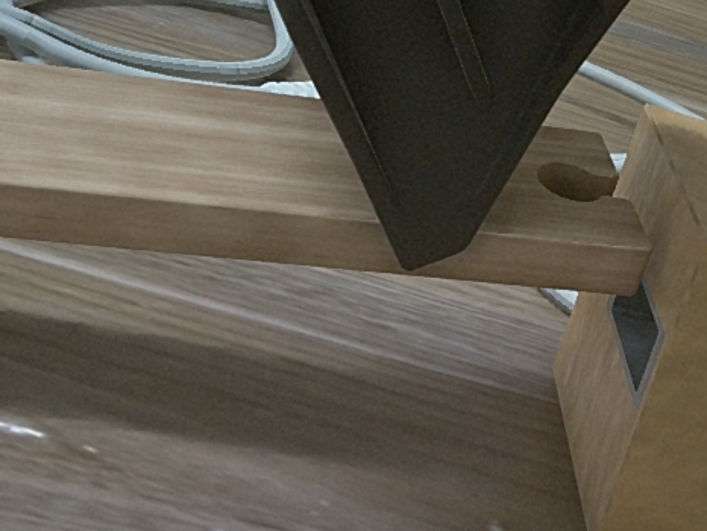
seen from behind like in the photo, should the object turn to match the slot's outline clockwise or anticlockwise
anticlockwise
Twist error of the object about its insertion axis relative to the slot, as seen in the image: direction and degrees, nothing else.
clockwise 14°
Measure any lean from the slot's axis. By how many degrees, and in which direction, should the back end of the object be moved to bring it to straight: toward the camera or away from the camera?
10°, away from the camera
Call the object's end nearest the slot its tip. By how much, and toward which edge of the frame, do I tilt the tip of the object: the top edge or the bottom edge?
9° toward the bottom edge
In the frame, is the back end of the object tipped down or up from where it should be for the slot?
down
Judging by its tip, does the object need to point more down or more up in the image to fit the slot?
down
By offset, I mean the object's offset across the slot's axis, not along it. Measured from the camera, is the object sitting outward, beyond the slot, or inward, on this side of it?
Outward
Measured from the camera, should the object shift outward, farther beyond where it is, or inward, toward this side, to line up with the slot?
Inward
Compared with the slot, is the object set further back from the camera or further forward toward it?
Further back
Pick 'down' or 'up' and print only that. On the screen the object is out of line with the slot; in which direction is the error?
up
